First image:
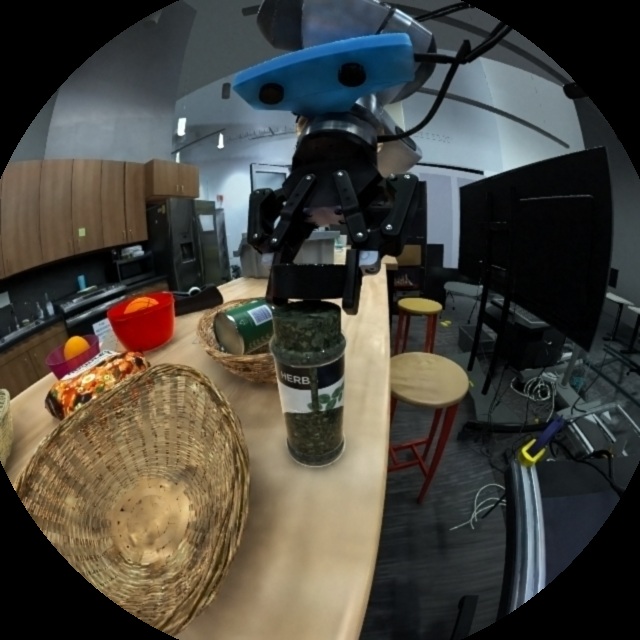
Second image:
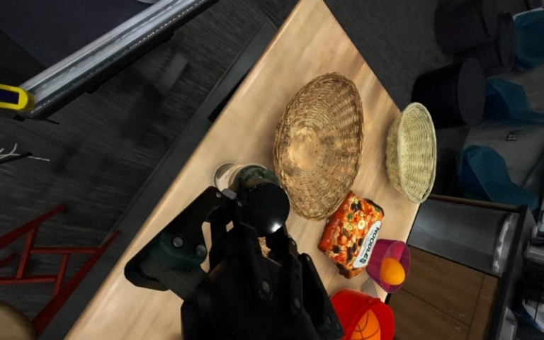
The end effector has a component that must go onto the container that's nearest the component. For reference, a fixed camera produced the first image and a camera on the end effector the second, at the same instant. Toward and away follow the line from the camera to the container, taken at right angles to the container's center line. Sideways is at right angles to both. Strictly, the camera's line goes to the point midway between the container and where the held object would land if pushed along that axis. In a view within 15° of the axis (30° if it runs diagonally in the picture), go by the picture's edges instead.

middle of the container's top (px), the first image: (306, 309)
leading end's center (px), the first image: (310, 294)
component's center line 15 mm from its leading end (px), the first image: (310, 271)
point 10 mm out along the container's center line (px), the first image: (305, 293)
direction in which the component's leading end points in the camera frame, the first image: [-0.01, 0.98, 0.22]
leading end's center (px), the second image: (257, 203)
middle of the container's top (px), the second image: (261, 189)
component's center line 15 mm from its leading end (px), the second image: (263, 209)
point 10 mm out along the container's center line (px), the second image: (266, 190)
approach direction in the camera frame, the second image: [-0.47, -0.04, 0.88]
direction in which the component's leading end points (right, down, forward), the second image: [-0.38, -0.17, 0.91]
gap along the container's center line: 5.4 mm
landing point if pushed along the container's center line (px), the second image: (255, 202)
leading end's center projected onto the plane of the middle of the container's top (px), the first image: (311, 302)
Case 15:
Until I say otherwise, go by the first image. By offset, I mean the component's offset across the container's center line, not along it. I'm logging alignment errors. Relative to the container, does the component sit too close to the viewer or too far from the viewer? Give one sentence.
It sits too far from the viewer.
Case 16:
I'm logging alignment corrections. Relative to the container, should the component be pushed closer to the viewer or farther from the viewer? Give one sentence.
It should be pushed closer to the viewer.
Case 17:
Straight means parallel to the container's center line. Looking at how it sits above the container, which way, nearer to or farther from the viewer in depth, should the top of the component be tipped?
Toward the viewer
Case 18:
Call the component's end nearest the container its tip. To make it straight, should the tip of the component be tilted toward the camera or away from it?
The tip should be tilted 8° away from the camera.
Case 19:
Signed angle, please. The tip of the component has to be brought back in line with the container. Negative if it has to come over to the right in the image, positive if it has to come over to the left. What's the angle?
-3°
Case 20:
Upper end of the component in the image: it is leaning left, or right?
right
